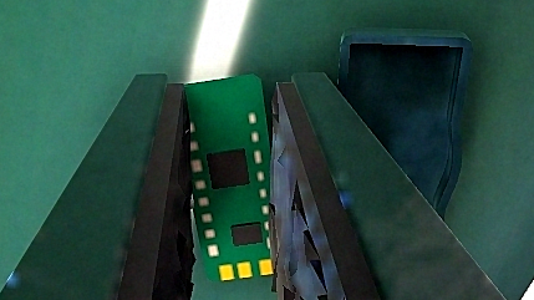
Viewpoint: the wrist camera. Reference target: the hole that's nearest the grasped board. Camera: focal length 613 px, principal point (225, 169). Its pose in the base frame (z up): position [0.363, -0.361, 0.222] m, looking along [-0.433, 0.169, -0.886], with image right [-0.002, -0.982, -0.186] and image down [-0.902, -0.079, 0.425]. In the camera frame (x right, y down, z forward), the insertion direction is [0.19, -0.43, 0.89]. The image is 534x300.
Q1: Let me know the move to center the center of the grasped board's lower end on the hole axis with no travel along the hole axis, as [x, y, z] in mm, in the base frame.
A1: [2.5, -20.2, 0.0]
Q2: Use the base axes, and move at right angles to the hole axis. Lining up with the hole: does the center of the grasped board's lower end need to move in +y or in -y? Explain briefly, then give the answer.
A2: Move right ≈ 19.9 mm, along [-0.07, -1.00, 0.00]
Move away from the camera ≈ -3.9 mm, along [-1.00, 0.07, 0.00]
y: 19.9 × -1.0 + -3.9 × 0.07 = -20.2 mm
So: -y
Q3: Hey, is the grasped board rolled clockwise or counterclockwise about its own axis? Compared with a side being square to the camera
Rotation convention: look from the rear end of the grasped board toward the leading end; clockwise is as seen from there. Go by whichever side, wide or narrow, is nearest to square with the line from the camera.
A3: counterclockwise
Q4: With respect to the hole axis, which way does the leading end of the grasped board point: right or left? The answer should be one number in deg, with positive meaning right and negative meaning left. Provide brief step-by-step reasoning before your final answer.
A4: Leading end at (231, 183)
10 mm back along its center line: (233, 224)
If it were straight, that would be at (216, 222)
The difference has a component of 17.6 px right
At about 8.61 px/mm, that's 17.6 / 8.61 = 2.0 mm
Its rear end leans asin(2.0 / 10) = 12° that way, so its leading end points left
So: -12
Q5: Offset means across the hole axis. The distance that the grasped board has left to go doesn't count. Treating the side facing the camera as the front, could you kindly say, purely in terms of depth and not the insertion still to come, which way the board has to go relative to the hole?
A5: Toward the front
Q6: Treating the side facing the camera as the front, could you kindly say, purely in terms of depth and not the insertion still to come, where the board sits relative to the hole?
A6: Behind it
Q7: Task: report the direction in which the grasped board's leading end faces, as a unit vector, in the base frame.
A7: [0.03, 0.20, -0.98]
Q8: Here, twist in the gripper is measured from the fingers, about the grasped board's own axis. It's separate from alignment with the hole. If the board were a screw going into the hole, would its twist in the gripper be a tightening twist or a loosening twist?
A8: It would be a loosening twist of 8 degrees.
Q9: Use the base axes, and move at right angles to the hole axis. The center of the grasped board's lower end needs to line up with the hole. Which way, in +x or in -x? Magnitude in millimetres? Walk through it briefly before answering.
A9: Move right ≈ 19.9 mm, along [-0.07, -1.00, 0.00]
Move away from the camera ≈ -3.9 mm, along [-1.00, 0.07, 0.00]
x: 19.9 × -0.07 + -3.9 × -1.0 = 2.5 mm
So: +x, 2.5 mm
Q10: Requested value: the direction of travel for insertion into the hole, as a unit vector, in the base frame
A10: [0.00, 0.00, -1.00]
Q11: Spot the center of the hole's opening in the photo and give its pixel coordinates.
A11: (391, 163)
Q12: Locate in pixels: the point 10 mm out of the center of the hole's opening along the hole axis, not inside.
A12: (396, 199)
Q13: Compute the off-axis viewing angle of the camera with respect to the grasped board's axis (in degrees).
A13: 29°
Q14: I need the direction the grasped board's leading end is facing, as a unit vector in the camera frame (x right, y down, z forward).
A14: [-0.02, -0.46, 0.89]
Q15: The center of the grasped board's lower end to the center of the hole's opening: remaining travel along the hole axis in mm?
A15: 4.7 mm
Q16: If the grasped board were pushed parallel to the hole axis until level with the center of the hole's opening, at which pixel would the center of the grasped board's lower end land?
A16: (237, 168)
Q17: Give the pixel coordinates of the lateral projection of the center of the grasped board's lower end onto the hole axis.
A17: (393, 179)
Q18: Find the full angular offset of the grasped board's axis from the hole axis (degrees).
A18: 12°
